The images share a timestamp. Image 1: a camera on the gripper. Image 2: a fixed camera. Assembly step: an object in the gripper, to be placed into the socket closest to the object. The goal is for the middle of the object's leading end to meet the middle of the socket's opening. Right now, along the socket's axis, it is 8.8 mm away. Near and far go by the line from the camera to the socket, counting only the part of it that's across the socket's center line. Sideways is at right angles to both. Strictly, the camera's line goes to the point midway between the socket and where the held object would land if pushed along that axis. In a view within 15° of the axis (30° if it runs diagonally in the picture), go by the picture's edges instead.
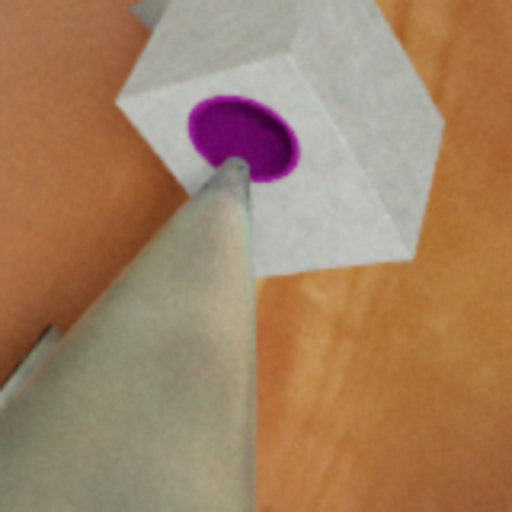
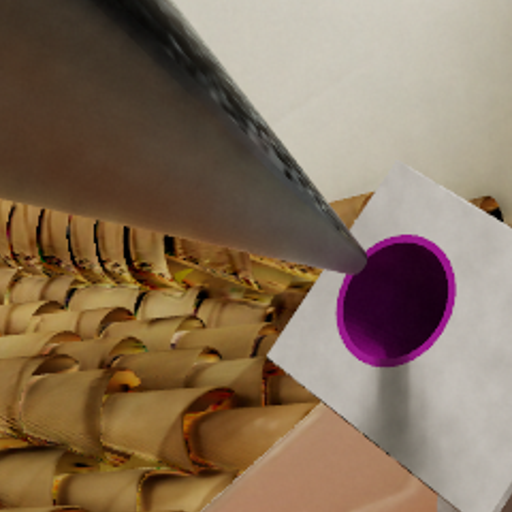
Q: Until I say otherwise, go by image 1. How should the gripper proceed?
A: Move the object 0.6 mm to the left and 2.0 mm away from the viewer. Then guide it straight in.
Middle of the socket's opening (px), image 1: (243, 139)
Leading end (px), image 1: (238, 160)
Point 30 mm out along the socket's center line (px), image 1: (203, 237)
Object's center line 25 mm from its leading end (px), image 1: (208, 244)
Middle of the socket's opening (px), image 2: (394, 299)
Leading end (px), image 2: (362, 266)
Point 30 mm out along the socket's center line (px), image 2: (256, 226)
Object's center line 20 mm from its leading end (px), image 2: (270, 207)
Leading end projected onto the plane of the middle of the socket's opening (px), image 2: (397, 285)
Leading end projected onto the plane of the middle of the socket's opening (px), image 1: (249, 133)
